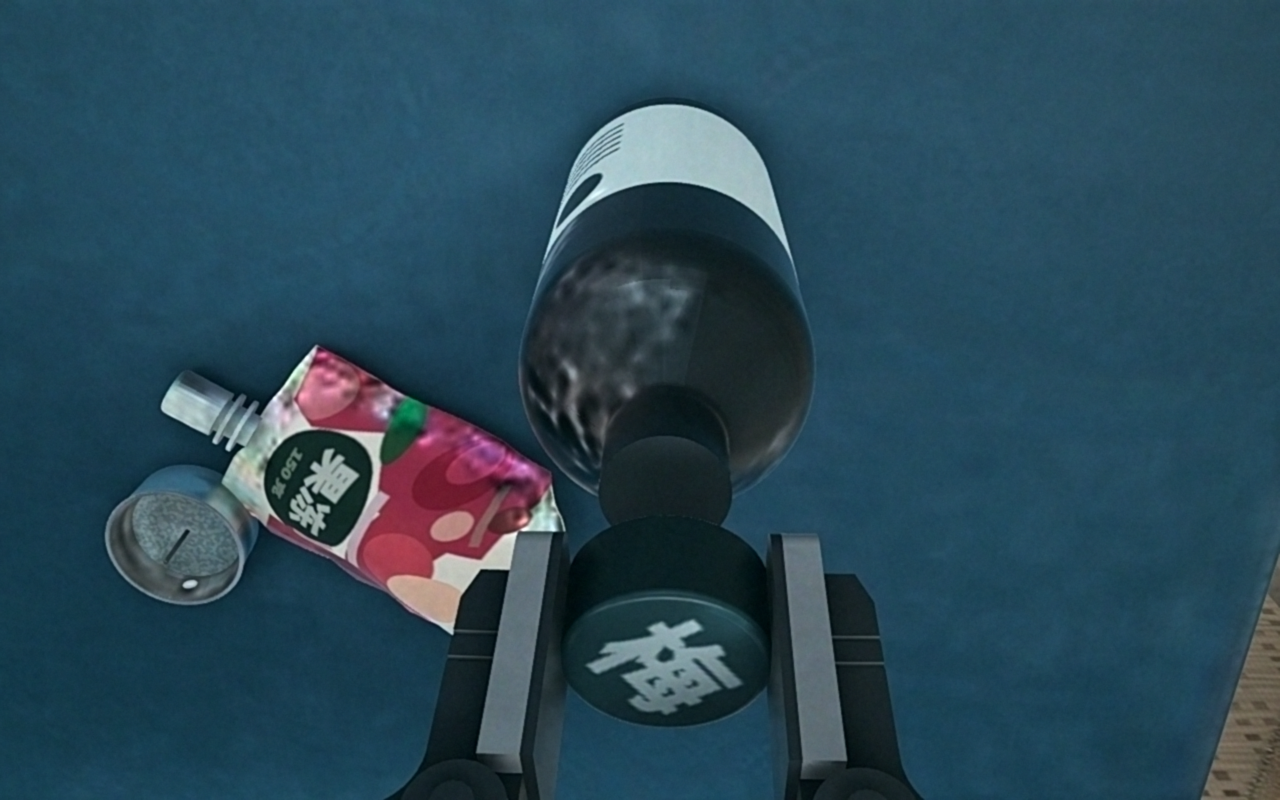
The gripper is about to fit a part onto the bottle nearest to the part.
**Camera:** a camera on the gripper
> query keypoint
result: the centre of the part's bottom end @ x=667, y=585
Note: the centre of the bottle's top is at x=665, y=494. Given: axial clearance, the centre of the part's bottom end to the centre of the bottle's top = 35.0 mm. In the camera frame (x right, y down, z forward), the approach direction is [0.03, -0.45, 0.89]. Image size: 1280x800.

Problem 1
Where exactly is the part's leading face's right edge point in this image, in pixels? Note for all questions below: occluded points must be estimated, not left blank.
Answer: x=768, y=588
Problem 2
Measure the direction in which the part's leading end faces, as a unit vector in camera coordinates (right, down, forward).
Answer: [0.04, -0.63, 0.78]
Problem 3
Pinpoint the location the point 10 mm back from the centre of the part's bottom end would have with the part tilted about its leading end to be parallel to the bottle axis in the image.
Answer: x=667, y=629
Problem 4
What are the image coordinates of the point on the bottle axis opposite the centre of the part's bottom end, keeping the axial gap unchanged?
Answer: x=663, y=618
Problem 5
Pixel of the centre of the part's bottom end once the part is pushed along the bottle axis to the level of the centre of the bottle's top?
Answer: x=669, y=465
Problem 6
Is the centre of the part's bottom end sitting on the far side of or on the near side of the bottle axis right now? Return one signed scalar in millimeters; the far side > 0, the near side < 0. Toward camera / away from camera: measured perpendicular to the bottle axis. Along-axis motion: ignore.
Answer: -6
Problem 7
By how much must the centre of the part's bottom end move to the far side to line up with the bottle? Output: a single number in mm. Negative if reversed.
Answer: 6
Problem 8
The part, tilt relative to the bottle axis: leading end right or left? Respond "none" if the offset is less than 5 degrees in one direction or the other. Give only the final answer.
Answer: none
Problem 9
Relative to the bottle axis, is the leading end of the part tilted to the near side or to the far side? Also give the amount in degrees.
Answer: 12 degrees to the near side
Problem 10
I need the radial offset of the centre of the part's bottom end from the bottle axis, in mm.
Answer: 6
